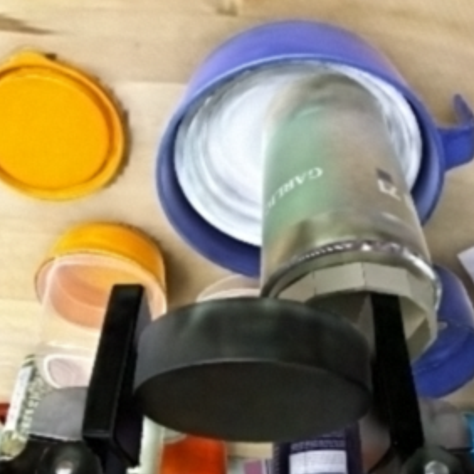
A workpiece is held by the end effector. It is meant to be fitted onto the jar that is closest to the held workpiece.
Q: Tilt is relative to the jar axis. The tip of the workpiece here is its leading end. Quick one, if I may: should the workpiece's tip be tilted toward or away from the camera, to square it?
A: Away
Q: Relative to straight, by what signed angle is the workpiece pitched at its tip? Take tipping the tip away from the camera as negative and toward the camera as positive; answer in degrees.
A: +6°
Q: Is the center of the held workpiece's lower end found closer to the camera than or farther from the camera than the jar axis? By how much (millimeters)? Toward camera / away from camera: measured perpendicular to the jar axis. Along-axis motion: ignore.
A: 14.9 mm closer
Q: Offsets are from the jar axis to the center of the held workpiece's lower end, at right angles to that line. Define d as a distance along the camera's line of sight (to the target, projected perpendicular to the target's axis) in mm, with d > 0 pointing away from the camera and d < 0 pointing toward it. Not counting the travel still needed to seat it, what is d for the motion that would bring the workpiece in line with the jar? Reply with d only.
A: 14.9
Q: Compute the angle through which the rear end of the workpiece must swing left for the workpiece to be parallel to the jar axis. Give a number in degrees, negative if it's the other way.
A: -1
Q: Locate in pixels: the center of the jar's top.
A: [354, 341]
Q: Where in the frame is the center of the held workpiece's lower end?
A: [253, 358]
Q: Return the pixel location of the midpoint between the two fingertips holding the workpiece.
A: [255, 302]
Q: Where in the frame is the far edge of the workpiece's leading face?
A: [265, 398]
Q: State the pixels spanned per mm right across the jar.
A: 3.9
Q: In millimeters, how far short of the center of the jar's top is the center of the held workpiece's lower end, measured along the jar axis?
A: 12.4 mm
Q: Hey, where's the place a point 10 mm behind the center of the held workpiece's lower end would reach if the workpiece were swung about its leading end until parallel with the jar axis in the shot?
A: [252, 399]
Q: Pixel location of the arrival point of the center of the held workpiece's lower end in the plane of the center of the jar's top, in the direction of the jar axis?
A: [254, 312]
